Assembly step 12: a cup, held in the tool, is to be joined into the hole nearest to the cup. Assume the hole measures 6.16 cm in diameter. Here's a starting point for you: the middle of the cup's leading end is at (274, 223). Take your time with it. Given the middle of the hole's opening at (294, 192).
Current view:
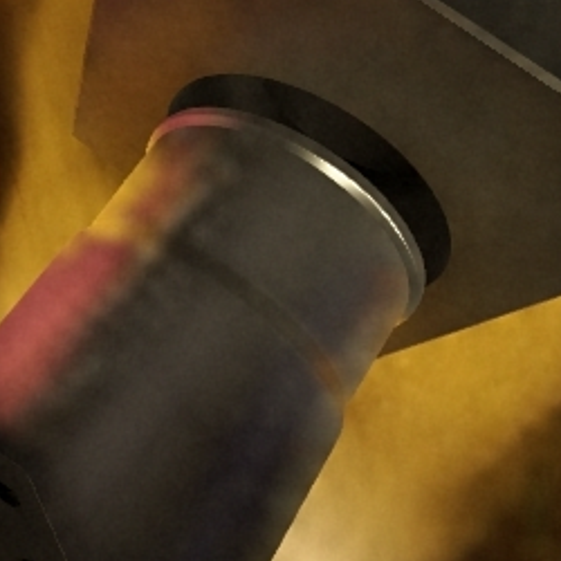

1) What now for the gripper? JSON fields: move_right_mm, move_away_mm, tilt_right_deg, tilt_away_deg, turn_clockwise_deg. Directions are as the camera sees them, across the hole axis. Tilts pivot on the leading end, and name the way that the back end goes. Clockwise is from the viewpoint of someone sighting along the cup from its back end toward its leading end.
{"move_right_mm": -0.1, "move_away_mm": 2.5, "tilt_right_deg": 1, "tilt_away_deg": 2, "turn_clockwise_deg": 0}
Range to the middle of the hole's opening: 14.4 cm
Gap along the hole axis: 9.6 mm
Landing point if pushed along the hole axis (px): (298, 187)
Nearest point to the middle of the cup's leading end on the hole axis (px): (270, 228)
